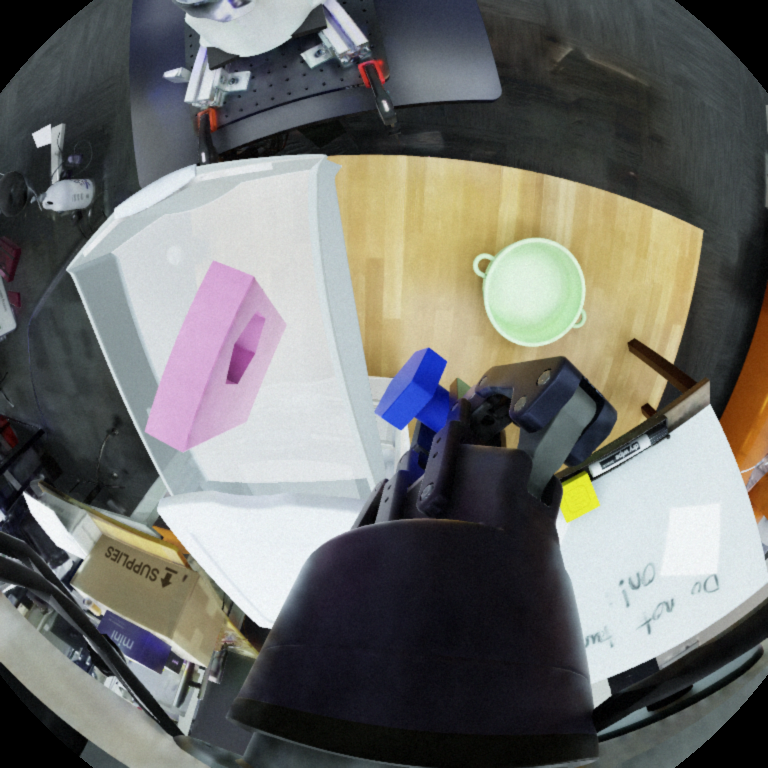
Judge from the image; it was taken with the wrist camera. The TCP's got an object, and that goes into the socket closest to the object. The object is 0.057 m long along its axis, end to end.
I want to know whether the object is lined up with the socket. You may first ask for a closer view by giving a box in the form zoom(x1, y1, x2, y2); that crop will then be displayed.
zoom(170, 130, 540, 500)
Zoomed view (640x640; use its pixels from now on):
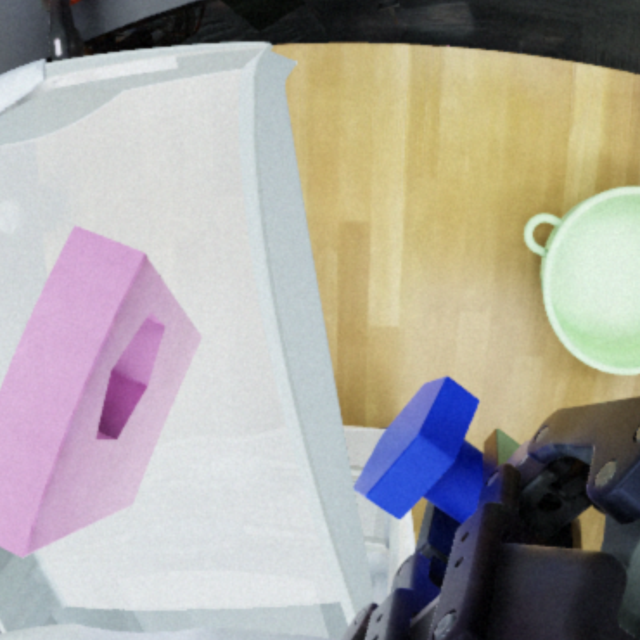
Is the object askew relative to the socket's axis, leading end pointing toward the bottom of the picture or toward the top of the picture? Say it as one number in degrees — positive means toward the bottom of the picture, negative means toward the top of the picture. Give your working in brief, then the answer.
Leading end at x=397, y=434
30 mm back along its center line: x=471, y=488
If it were straight, that would be at x=480, y=471
The difference has a component of 19.1 px toward the bottom of the picture
At about 3.1 px/mm, that's 19.1 / 3.1 = 6.2 mm
Its tail end leans asin(6.2 / 30) = 12° that way, so its leading end points toward the top of the picture
Final answer: -12
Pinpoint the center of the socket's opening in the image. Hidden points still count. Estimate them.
x=131, y=379
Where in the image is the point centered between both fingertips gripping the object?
x=485, y=484
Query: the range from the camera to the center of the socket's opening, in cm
20.0 cm
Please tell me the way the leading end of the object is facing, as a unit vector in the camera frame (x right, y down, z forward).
[-0.81, -0.57, -0.15]
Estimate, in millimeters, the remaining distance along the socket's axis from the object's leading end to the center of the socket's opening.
87.5 mm
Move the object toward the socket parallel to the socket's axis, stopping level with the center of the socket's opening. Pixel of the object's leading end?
x=140, y=323
